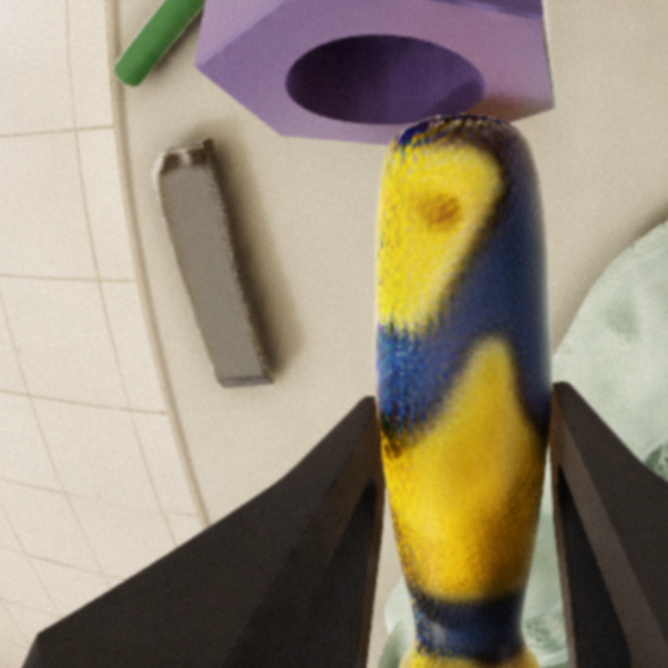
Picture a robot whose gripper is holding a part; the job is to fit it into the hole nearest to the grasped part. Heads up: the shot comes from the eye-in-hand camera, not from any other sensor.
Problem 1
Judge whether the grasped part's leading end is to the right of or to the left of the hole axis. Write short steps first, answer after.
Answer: Leading end at (459, 127), hole at (384, 87)
Gap along the axis ≈ 1.3 mm
Pushed straight in, it lands at (459, 120)
Its miss has a component of 75.0 px to the right
Scale that way ≈ 5.81 px/mm
Offset = 75.0 / 5.81 = 12.9 mm
Answer: Right
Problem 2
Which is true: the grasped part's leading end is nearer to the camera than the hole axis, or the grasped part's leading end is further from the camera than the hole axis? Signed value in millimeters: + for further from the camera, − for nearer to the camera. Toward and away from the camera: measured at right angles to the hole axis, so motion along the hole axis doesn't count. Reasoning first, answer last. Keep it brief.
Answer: Leading end at (459, 127), hole at (384, 87)
Gap along the axis ≈ 1.3 mm
Pushed straight in, it lands at (459, 120)
Its miss has a component of 33.4 px further from the camera
Scale that way ≈ 2.37 px/mm
Offset = 33.4 / 2.37 = 14.1 mm
Answer: 14.1
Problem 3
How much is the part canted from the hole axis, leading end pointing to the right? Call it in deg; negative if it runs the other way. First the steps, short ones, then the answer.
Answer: Leading end at (459, 127)
50 mm back along its center line: (465, 407)
If it were straight, that would be at (464, 409)
The difference has a component of 2.5 px to the right
At about 5.88 px/mm, that's 2.5 / 5.88 = 0.4 mm
Its tail end leans asin(0.4 / 50) = 0° that way
Answer: 0
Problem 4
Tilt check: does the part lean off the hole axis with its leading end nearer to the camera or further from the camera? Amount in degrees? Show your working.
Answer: If it were straight, the part would be seen about 68° from end-on
It's seen about 72° from end-on
Its tail end leans 72 - 68 = 4° further from the camera, so its leading end points nearer to the camera
Answer: 4 degrees nearer
